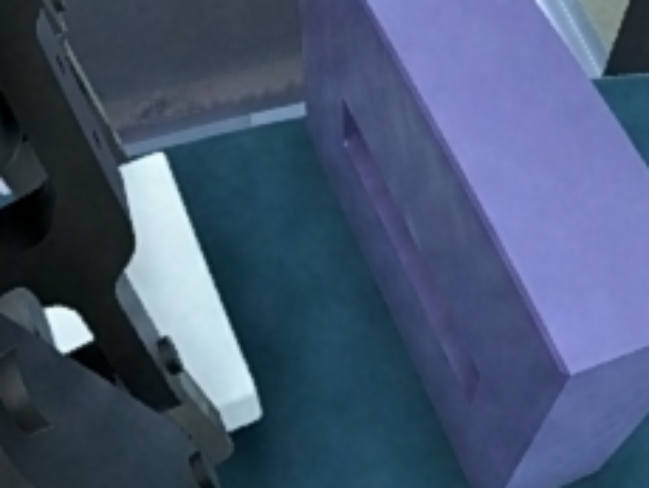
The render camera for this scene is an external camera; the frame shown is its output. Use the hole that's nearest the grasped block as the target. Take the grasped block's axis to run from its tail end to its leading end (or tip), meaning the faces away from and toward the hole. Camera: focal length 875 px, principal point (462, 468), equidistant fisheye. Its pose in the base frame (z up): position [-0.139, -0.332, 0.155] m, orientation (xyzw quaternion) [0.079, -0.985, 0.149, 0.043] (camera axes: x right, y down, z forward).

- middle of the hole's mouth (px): (403, 243)
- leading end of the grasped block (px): (209, 276)
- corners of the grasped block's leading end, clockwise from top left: (162, 148), (257, 392), (264, 418), (172, 184)
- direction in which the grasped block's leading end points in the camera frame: [0.90, -0.37, 0.24]
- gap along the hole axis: 31.2 mm
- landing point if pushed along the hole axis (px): (365, 221)
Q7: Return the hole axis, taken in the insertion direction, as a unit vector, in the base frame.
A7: [-0.84, -0.54, 0.00]
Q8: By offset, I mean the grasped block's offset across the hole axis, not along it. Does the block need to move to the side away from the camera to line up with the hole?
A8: No
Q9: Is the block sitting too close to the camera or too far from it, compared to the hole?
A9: Too far
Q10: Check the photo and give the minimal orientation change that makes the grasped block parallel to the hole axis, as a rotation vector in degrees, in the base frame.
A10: [-1, 1, -1]
